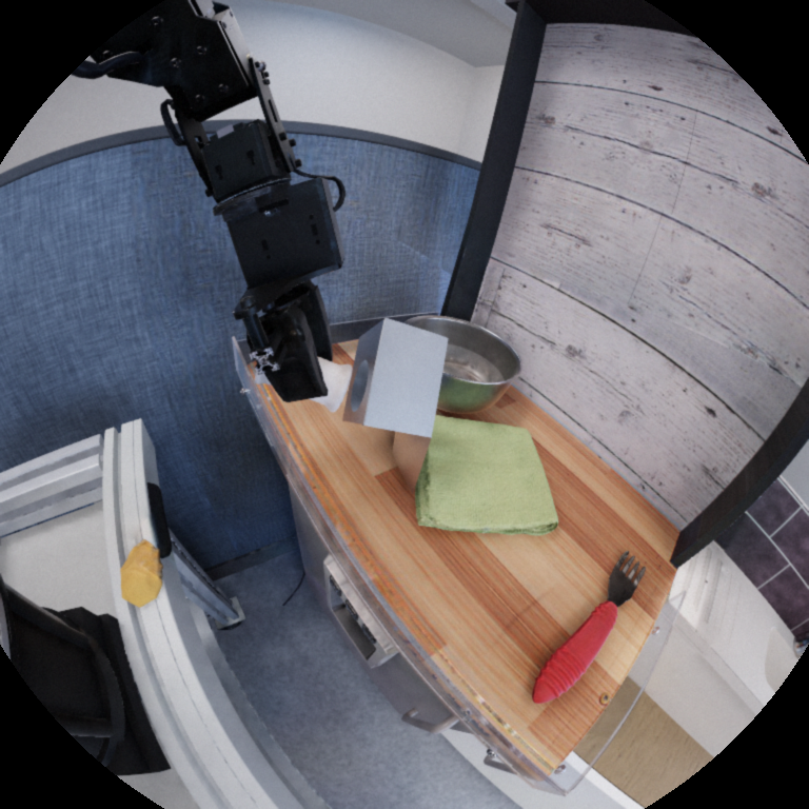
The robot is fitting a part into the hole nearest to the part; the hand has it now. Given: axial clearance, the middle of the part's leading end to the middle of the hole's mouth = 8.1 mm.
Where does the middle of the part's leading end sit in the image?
(342, 389)
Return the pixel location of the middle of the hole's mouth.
(359, 385)
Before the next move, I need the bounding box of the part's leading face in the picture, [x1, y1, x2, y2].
[333, 365, 353, 413]
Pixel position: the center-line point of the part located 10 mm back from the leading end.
(327, 383)
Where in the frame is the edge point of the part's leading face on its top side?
(351, 365)
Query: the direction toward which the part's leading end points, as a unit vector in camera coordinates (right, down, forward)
[0.87, 0.34, 0.37]
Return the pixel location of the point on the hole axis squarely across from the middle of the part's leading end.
(346, 382)
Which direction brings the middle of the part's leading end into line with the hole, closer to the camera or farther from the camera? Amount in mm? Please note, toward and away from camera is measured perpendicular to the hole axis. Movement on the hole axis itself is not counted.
Unclear from this view: somewhere between 7.0 mm closer and 4.0 mm farther. I'd look again from closer, or from another side.
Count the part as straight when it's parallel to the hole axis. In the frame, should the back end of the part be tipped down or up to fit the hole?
down
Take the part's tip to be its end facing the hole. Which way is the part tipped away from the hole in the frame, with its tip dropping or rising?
dropping
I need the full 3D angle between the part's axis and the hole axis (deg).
8.5°
